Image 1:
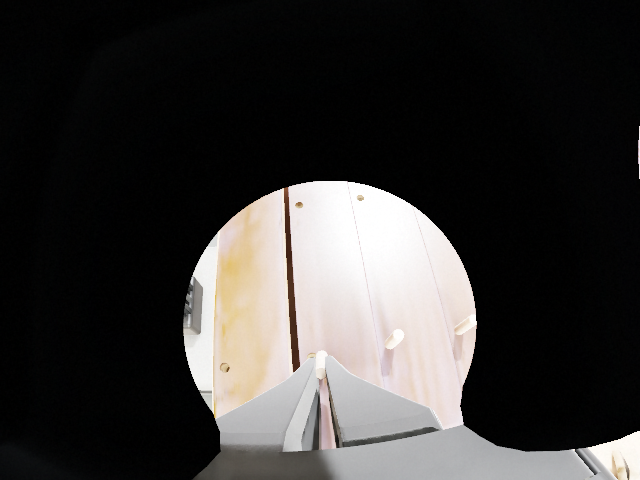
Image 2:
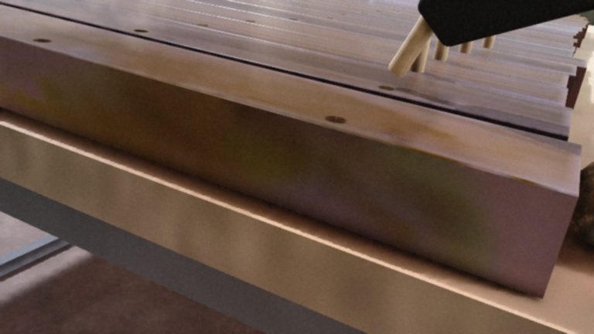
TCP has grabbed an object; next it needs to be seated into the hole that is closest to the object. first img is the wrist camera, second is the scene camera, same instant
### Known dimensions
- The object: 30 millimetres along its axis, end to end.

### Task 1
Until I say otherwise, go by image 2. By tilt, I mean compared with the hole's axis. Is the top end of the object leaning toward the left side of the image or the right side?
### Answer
Right side

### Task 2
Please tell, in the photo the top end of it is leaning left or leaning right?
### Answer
right

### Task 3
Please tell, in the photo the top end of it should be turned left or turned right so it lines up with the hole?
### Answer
left

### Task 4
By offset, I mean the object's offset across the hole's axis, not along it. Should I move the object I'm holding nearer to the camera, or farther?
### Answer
I should move it nearer.

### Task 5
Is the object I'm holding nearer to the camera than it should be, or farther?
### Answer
It's farther than it should be.

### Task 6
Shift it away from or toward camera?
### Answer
Toward

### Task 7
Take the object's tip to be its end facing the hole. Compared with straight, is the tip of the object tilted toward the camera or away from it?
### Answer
The tip is tilted 10° away from the camera.

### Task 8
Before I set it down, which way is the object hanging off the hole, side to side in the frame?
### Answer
Right

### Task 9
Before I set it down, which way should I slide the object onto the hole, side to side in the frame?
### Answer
Left
